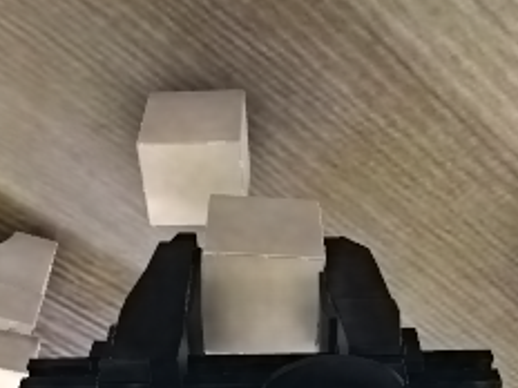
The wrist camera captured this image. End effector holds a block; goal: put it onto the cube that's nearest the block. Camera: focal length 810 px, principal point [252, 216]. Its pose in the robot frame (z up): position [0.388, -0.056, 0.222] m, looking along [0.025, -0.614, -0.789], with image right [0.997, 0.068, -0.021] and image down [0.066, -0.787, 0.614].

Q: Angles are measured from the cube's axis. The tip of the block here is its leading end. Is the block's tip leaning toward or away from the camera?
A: It's leaning away from the camera.

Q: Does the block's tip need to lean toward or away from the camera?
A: It needs to lean toward the camera.

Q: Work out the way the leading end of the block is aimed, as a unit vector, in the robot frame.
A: [0.01, -0.16, -0.99]

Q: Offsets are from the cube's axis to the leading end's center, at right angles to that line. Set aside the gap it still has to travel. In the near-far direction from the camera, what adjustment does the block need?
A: Move it nearer the camera.

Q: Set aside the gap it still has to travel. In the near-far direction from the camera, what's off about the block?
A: It's too far from the camera.

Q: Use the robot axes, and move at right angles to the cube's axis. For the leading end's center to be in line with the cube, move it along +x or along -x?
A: -x

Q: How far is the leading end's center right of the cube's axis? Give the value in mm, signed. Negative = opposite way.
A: 20.2

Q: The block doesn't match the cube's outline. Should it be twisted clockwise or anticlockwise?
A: anticlockwise

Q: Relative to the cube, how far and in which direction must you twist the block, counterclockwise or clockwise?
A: Twist it 6° counterclockwise.

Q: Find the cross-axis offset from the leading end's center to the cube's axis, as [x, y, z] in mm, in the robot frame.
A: [-20.2, 1.7, 0.0]

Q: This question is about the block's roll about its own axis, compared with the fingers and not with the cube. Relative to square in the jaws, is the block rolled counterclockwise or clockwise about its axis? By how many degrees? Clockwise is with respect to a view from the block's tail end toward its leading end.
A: 5 degrees clockwise
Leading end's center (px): [261, 242]
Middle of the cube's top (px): [193, 186]
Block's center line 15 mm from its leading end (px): [260, 272]
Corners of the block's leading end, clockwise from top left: [209, 192], [319, 198], [309, 289], [206, 283]
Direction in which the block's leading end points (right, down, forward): [0.02, -0.48, 0.88]
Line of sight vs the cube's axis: 36 degrees
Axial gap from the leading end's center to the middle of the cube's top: 21.7 mm
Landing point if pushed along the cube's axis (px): [261, 195]
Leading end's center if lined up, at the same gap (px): [187, 232]
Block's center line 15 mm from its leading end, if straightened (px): [260, 279]
